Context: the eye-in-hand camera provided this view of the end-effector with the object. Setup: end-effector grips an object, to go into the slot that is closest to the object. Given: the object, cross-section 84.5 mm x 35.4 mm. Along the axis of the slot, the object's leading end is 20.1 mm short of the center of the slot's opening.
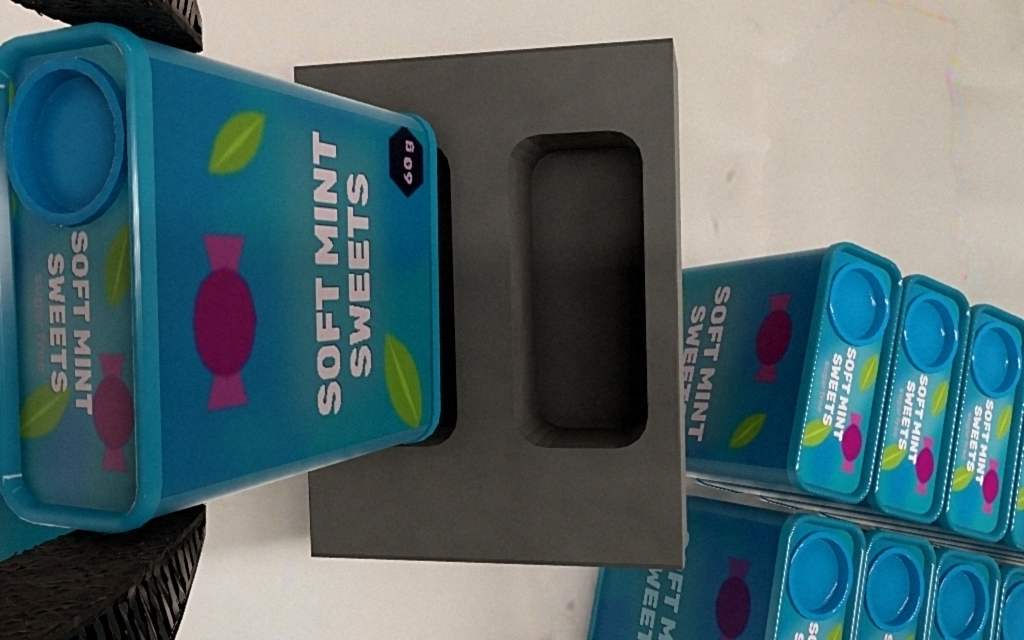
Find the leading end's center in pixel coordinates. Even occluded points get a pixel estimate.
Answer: (379, 279)

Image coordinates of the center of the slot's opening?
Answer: (390, 295)

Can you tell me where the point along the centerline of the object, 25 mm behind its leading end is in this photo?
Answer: (322, 279)

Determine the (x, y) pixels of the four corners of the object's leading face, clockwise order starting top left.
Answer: (320, 122), (436, 111), (441, 443), (326, 436)

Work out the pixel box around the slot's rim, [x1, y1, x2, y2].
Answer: [324, 139, 458, 447]

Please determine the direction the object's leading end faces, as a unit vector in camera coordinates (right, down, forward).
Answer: [0.42, -0.04, 0.91]

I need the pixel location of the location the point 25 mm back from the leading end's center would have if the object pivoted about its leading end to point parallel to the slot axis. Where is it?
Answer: (344, 280)

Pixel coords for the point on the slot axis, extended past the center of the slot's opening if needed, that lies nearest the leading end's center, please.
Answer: (366, 297)

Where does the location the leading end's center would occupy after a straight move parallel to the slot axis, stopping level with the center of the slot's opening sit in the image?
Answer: (403, 279)

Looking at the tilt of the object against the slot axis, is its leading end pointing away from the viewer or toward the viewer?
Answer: Toward

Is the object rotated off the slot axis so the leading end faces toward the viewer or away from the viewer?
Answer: Toward

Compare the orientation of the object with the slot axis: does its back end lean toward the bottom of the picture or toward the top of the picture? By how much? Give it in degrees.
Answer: Up, 1°

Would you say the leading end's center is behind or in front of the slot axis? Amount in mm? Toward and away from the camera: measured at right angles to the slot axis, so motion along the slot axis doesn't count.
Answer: In front, 3.9 mm

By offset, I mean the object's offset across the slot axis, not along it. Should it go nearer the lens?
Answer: No

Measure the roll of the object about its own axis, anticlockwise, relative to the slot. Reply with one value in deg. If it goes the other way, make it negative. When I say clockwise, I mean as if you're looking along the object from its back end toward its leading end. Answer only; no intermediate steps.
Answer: -1
